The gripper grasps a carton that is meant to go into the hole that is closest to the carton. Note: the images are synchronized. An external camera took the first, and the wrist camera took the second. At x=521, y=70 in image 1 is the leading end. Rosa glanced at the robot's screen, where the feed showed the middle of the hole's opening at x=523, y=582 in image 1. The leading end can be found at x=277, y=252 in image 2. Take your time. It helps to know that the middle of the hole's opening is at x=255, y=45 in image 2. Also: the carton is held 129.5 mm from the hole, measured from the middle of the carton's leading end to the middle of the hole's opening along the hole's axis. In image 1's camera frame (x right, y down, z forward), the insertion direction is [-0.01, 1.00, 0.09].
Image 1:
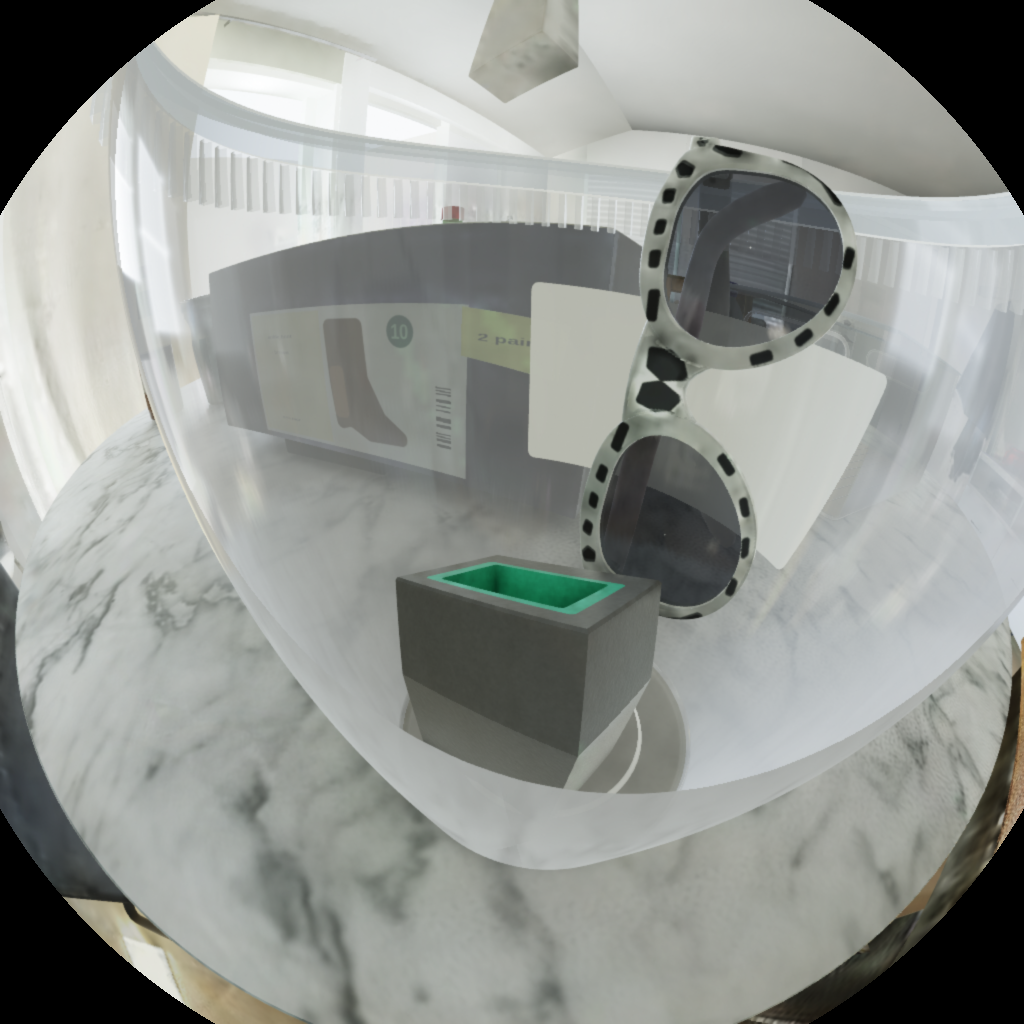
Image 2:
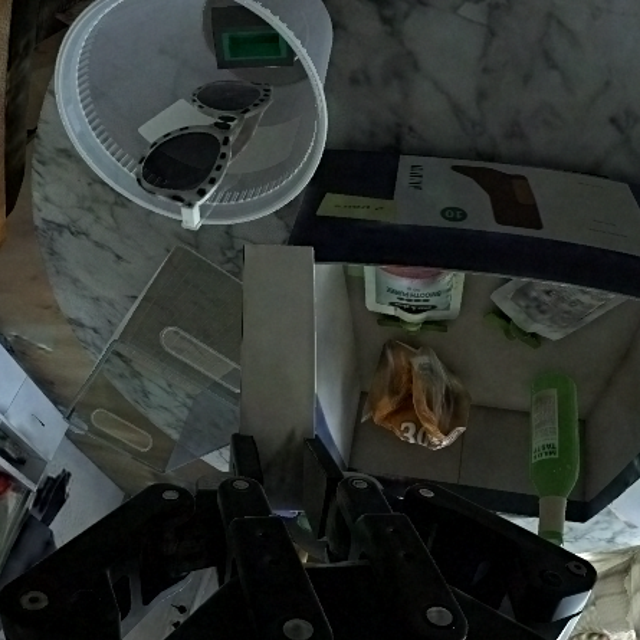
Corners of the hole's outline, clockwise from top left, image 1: x=440, y=578, x=495, y=564, x=609, y=584, x=563, y=608
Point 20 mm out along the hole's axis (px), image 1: x=524, y=472
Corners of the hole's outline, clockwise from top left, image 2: x=227, y=35, x=281, y=33, x=281, y=55, x=229, y=57
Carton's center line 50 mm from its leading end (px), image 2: x=277, y=380
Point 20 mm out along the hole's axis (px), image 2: x=258, y=68
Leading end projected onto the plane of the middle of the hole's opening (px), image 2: x=255, y=44
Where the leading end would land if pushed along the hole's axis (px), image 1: x=521, y=583

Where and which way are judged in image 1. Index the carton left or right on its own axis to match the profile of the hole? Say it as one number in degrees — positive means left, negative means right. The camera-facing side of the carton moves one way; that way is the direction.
-3

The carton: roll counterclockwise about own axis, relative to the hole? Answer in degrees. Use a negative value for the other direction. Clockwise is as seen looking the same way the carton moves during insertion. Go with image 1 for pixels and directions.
-3

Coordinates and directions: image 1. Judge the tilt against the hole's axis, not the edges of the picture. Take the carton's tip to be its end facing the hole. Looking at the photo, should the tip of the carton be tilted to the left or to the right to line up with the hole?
To the right.

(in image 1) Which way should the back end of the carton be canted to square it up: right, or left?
It should be canted left.

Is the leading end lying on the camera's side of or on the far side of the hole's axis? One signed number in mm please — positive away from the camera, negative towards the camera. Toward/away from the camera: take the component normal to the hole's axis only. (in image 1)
-0.5

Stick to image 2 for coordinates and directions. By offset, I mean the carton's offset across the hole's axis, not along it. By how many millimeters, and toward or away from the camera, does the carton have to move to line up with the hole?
0.6 mm away from the camera.

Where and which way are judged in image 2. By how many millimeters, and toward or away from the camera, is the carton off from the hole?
0.6 mm toward the camera.
